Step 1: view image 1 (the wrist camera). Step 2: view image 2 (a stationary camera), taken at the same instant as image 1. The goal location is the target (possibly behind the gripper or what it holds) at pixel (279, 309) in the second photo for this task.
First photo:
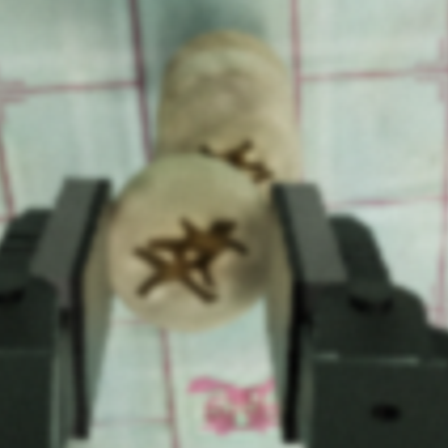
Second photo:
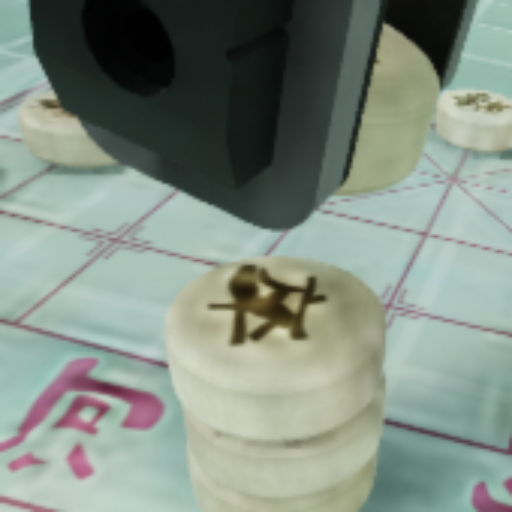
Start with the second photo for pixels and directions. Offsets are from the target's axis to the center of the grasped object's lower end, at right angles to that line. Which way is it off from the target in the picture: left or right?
Right
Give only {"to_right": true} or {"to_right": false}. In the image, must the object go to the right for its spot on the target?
{"to_right": false}
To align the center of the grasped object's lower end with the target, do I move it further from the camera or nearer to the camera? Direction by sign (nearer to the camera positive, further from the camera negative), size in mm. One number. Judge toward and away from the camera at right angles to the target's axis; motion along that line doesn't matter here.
4.9
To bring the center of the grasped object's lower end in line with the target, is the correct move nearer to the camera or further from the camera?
nearer
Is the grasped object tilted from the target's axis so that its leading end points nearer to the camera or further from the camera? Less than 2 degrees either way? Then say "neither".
further
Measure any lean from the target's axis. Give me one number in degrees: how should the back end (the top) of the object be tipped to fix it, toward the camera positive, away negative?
-6°
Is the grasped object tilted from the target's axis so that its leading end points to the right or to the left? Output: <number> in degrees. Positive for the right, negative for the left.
-9
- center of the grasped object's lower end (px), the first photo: (190, 231)
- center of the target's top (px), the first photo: (227, 167)
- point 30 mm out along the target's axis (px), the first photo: (228, 273)
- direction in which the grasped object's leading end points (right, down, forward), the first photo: [-0.01, -0.28, 0.96]
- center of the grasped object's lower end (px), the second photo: (302, 131)
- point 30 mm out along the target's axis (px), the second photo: (266, 43)
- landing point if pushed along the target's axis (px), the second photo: (305, 284)
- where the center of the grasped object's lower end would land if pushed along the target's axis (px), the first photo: (193, 165)
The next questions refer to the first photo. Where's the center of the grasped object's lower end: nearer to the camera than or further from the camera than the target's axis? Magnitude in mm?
0.4 mm nearer
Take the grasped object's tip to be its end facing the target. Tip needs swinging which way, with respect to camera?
Toward the camera.
